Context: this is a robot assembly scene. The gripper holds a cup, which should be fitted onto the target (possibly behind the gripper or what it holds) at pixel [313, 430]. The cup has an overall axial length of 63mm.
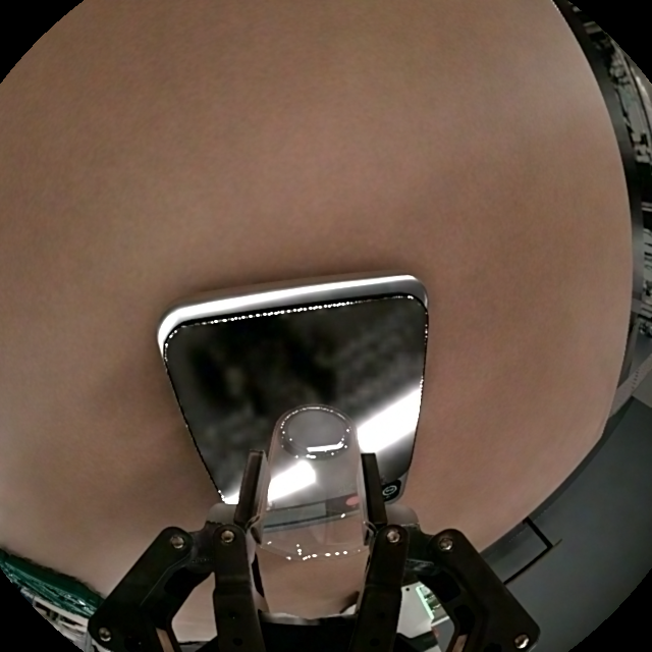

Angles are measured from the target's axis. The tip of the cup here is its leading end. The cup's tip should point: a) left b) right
a
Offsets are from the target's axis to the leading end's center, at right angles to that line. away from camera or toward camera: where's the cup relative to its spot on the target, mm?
toward camera, 7.0 mm
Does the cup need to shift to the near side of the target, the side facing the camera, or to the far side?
far
